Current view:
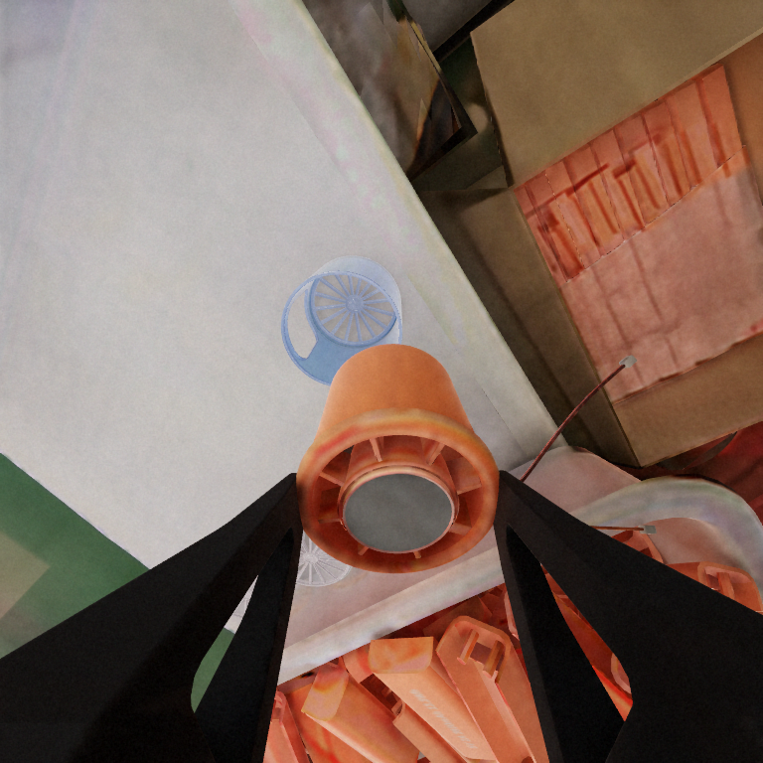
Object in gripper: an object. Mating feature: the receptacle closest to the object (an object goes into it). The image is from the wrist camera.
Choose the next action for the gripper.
Swing the object's tail end 4° left, pivoting on its leading end. Move the object 27.1 mm left and 10.3 mm toward the camera. Then guide it straight in.

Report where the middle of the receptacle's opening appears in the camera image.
(341, 333)

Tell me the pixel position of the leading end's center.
(391, 400)

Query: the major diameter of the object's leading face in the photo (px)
125 px

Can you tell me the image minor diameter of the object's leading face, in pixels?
107 px

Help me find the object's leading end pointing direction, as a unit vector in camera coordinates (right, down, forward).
[-0.01, -0.47, 0.88]

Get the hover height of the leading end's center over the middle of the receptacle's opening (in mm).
34.4 mm

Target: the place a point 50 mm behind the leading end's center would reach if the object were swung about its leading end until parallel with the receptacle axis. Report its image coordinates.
(386, 484)

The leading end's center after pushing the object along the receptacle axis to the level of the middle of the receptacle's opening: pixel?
(393, 366)
